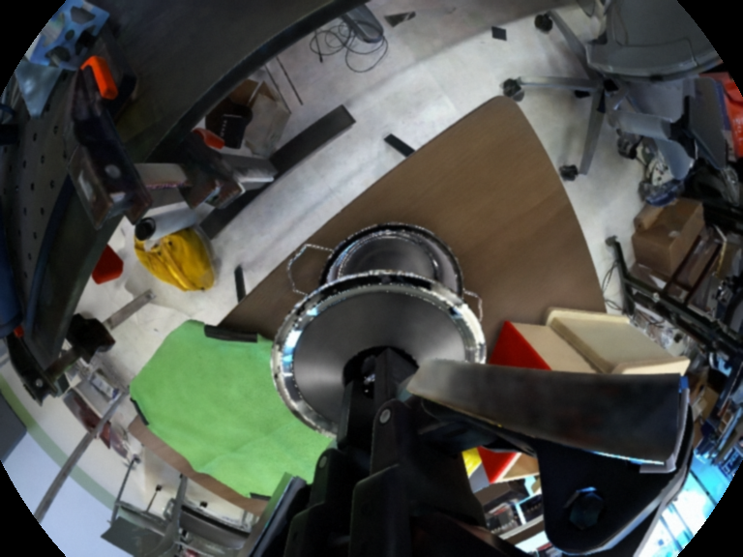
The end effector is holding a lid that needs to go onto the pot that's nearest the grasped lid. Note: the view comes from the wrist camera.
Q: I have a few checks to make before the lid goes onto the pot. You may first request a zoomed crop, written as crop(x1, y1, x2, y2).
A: crop(190, 140, 590, 540)
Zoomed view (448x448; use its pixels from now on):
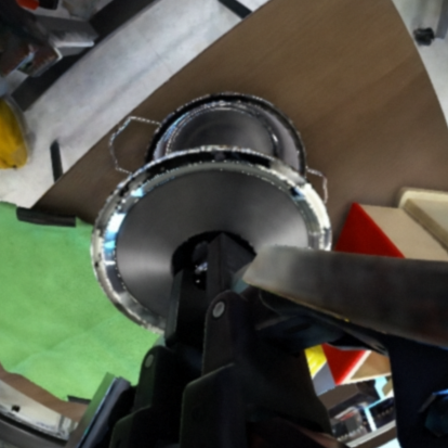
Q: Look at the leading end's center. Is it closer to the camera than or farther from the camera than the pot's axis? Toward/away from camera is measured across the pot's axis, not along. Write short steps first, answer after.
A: Leading end at (213, 261), pot at (227, 177)
Gap along the axis ≈ 69.2 mm
Pushed straight on, it lands at (204, 187)
Its miss has a component of 5.5 px farther from the camera
Scale that way ≈ 1.53 px/mm
Offset = 5.5 / 1.53 = 3.6 mm
So: Farther
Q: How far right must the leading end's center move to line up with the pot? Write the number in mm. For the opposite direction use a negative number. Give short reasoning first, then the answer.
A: Leading end at (213, 261), pot at (227, 177)
Gap along the axis ≈ 69.2 mm
Pushed straight on, it lands at (204, 187)
Its miss has a component of 24.9 px left
Scale that way ≈ 1.69 px/mm
Offset = 24.9 / 1.69 = 14.7 mm
So: 14.7
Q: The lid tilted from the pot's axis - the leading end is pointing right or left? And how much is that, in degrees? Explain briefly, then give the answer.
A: Leading end at (213, 261)
10 mm back along its center line: (215, 277)
If it were straight, that would be at (215, 277)
The difference has a component of 0.2 px right
At about 2.64 px/mm, that's 0.2 / 2.64 = 0.1 mm
Its rear end leans asin(0.1 / 10) = 1° that way, so its leading end points left
So: Left, 1 degree
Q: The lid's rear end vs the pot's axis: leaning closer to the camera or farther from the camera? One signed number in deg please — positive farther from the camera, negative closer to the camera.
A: -1
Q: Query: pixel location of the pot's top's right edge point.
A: (308, 159)
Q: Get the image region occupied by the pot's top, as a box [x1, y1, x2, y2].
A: [142, 92, 308, 245]
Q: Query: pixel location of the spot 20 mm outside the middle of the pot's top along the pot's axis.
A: (232, 192)
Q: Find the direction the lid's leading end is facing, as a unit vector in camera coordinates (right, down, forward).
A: [-0.05, -0.32, 0.94]
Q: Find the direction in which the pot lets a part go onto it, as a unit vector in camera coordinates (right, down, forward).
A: [-0.05, -0.34, 0.94]
